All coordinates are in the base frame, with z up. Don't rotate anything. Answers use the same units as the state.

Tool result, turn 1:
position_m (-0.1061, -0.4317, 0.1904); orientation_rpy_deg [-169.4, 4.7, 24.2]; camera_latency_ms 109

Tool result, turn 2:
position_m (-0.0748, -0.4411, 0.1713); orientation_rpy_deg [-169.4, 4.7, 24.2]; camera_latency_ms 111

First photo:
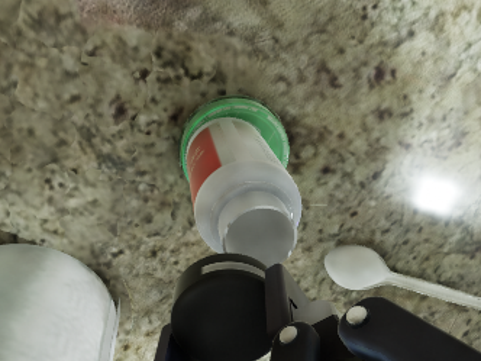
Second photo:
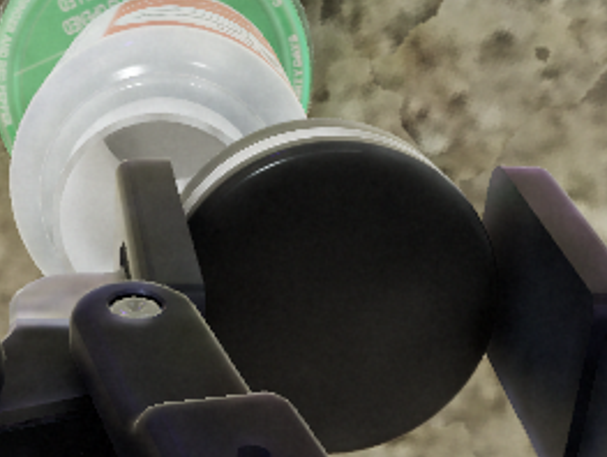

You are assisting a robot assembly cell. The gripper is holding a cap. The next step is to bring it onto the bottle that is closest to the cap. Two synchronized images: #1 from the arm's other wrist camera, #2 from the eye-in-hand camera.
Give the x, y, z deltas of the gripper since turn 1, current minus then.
(0.0313, -0.0094, -0.0191)
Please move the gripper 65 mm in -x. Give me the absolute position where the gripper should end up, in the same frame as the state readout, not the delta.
(-0.1398, -0.4411, 0.1713)
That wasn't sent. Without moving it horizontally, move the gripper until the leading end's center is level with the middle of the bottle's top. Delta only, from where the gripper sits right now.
(0.0000, 0.0000, -0.0207)
